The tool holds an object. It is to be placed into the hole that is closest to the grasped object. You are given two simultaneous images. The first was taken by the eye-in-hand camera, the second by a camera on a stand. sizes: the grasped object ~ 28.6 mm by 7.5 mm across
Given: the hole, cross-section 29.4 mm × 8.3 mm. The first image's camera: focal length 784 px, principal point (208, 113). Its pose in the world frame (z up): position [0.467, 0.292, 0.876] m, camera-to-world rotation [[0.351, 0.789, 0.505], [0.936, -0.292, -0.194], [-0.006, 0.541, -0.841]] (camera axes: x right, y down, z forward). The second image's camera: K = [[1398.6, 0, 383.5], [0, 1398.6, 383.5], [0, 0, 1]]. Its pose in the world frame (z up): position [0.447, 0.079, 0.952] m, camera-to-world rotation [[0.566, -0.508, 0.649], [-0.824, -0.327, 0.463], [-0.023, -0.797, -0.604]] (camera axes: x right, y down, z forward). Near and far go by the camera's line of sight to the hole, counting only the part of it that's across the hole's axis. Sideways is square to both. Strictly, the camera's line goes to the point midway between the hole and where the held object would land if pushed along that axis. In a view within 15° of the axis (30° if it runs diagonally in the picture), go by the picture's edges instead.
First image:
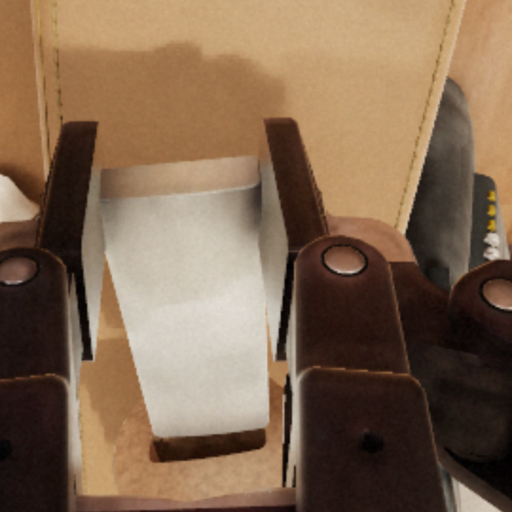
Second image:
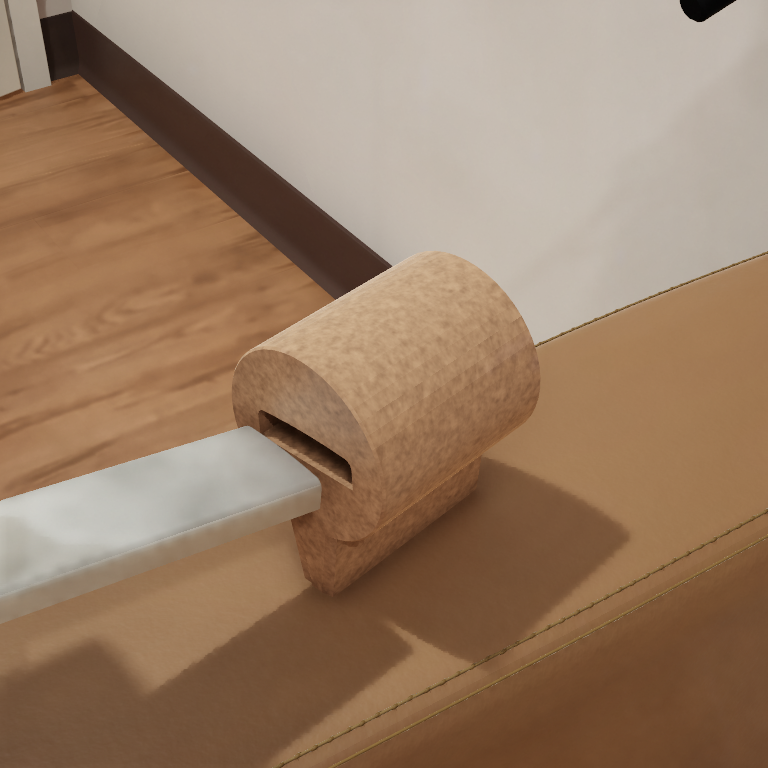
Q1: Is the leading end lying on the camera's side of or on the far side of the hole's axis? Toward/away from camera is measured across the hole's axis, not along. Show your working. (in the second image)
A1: The second image: leading end at (283, 463), hole at (304, 447)
The first image: leading end at (210, 420), hole at (207, 442)
Let g be the gap along the axis, d the offset away from the second image's camera, and s the offset downward in the second image
s ≈ 0.4 mm
In the second image it looks 5.7 mm out along the axis: 0.86 g + 0.51 d = 5.7
In the first image it looks 2.5 mm across the axis (right is positive): 0.86 d - 0.52 s = 2.5
Solving: g = 4.8 mm, d = 3.1 mm
Final answer: far side

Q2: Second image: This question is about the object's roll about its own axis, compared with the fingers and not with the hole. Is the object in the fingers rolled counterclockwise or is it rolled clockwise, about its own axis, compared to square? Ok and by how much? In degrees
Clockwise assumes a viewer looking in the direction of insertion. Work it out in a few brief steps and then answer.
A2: Across its leading end, its midline runs from (282, 477) to (284, 448)
Square in the fingers, that would run from (281, 477) to (284, 448)
So it's rolled about 1° counterclockwise
Final answer: 1° counterclockwise

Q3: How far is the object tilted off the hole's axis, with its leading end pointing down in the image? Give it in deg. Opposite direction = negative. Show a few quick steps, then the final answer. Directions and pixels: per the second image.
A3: Leading end at (283, 463)
50 mm back along its center line: (77, 530)
If it were straight, that would be at (98, 584)
The difference has a component of 56.4 px up in the image
At about 5.06 px/mm, that's 56.4 / 5.06 = 11.1 mm
Its rear end leans asin(11.1 / 50) = 13° that way, so its leading end points down in the image
Final answer: 13
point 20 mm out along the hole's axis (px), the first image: (190, 391)
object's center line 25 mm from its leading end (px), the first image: (203, 370)
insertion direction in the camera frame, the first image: [0.20, 0.83, 0.53]
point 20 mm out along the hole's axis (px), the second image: (235, 492)
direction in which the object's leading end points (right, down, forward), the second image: [0.77, -0.23, 0.60]
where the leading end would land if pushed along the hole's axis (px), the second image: (298, 452)
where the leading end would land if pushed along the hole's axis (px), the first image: (214, 432)

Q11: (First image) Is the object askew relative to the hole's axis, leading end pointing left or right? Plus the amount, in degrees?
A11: 4° left

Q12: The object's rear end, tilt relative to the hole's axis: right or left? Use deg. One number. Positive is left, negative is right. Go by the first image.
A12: -4
